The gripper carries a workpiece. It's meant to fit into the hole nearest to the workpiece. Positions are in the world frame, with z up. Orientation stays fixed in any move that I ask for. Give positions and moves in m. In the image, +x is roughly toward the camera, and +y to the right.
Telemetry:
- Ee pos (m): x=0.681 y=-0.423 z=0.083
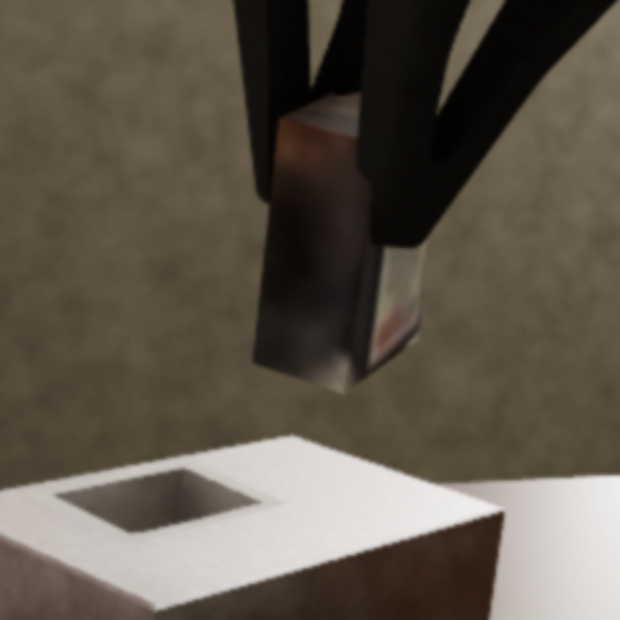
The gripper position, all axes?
x=0.681 y=-0.423 z=0.083
